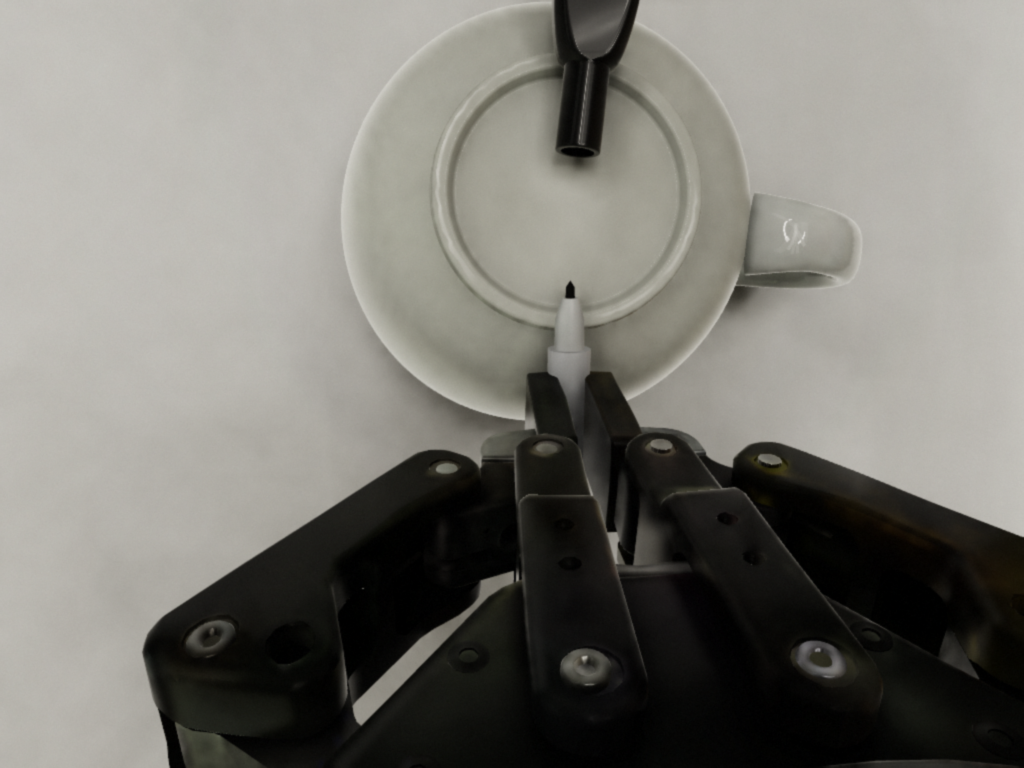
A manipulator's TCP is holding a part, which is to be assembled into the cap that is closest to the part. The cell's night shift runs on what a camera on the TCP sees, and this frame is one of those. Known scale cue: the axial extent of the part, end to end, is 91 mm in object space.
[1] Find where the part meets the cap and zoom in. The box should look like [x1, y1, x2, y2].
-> [440, 40, 780, 380]
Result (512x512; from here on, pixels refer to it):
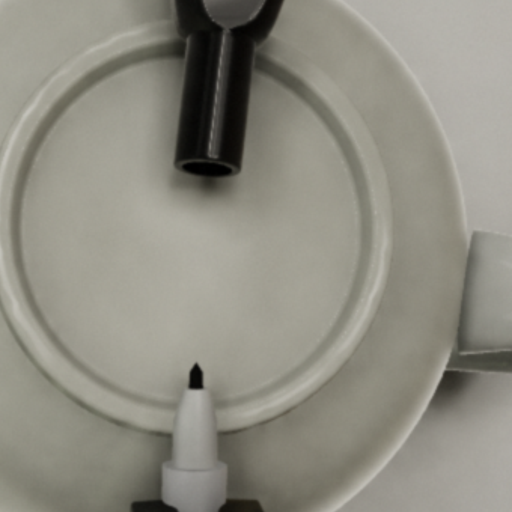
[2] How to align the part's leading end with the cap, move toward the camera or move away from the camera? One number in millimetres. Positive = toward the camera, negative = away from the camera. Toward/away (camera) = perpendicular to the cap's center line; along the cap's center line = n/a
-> 2.9
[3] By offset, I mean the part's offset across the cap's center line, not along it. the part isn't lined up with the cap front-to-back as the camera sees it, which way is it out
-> back, away from the camera
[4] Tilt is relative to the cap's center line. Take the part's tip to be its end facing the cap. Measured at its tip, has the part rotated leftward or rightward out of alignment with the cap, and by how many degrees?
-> Leftward, 6°
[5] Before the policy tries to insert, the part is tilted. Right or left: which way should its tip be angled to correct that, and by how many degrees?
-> Right, 6 degrees
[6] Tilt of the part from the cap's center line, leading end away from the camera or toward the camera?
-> toward
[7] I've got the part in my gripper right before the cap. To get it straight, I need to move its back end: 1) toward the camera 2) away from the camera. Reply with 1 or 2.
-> 1
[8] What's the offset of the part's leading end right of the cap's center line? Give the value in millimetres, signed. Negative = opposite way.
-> 1.7
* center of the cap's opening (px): [207, 168]
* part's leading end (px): [196, 361]
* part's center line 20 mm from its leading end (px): [194, 489]
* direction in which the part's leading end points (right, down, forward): [0.00, -0.97, -0.26]
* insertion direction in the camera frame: [0.11, -0.99, -0.06]
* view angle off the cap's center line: 75°
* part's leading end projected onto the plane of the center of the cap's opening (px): [218, 175]
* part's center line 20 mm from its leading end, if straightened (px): [181, 492]
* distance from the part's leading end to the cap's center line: 3.4 mm
